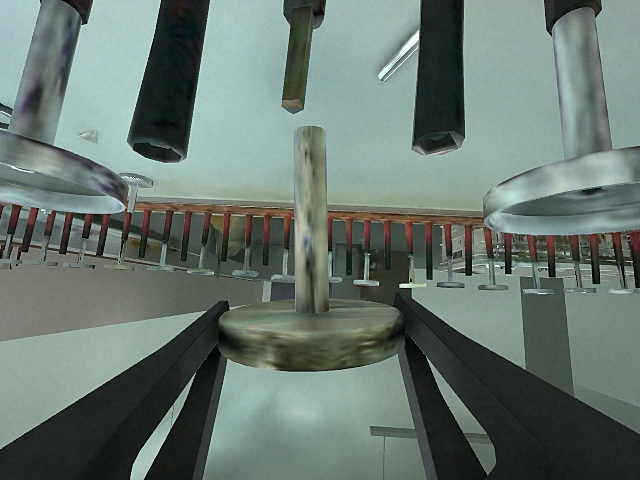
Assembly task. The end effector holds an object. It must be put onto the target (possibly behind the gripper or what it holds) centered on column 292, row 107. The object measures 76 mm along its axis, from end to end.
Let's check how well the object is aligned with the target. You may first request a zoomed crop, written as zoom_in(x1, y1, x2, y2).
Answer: zoom_in(250, 50, 410, 210)
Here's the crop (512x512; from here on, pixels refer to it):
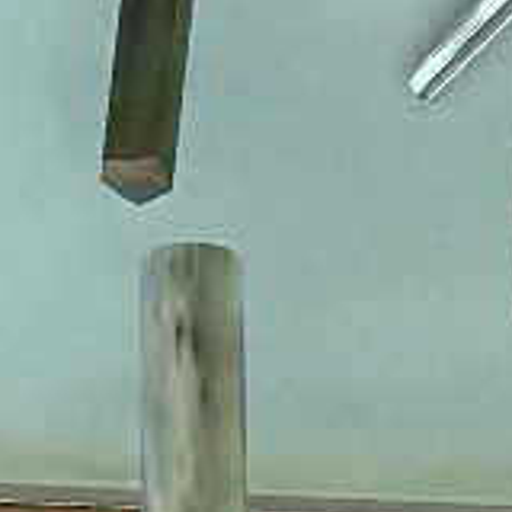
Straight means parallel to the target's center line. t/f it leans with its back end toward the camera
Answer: false
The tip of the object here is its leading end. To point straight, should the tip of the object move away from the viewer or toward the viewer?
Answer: away
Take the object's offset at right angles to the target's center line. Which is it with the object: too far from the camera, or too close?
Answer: Too far from the camera, 6.1 mm.
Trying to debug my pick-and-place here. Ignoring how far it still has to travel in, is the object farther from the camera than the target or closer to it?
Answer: Farther
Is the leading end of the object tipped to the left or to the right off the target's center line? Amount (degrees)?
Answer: 4.6° left
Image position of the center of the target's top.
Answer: (137, 183)
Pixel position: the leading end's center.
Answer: (191, 265)
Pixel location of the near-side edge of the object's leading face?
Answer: (194, 242)
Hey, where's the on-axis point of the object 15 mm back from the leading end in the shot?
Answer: (192, 389)
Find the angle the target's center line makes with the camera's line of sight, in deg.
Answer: 55.8
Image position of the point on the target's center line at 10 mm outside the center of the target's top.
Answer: (130, 265)
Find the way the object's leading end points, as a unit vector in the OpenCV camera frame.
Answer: [-0.02, -1.00, 0.06]
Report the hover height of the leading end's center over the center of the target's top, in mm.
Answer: 5.7
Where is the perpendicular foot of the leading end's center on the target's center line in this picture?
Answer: (133, 230)
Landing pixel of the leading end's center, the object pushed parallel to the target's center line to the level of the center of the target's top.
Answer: (193, 221)
